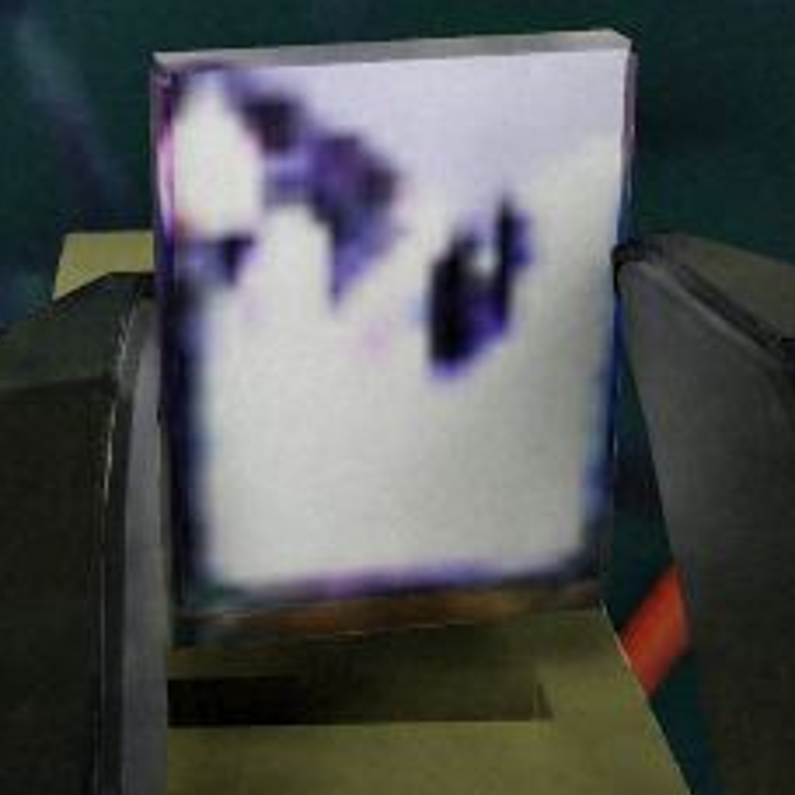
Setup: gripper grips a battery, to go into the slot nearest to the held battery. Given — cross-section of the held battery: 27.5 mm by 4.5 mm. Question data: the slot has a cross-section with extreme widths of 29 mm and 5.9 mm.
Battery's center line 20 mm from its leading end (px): (389, 315)
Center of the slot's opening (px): (321, 699)
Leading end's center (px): (385, 616)
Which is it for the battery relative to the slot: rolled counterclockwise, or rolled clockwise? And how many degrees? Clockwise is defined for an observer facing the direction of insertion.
9° counterclockwise
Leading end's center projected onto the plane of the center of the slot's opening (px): (384, 707)
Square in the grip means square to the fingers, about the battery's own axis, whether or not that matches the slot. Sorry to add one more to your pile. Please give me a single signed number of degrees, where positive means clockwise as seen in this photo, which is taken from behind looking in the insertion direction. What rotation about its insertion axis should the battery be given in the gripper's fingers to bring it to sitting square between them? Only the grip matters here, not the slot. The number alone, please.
9
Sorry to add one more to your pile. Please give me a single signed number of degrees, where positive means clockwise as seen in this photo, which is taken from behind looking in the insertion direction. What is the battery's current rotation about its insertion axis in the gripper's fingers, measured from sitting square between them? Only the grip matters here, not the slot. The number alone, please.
-9
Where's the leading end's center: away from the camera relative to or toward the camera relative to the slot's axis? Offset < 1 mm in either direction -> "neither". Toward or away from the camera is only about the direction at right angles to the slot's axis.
neither
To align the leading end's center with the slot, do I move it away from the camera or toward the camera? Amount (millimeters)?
0.7 mm away
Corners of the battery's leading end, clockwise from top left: (165, 619), (580, 580), (606, 613), (175, 654)
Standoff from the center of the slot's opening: 6.5 mm
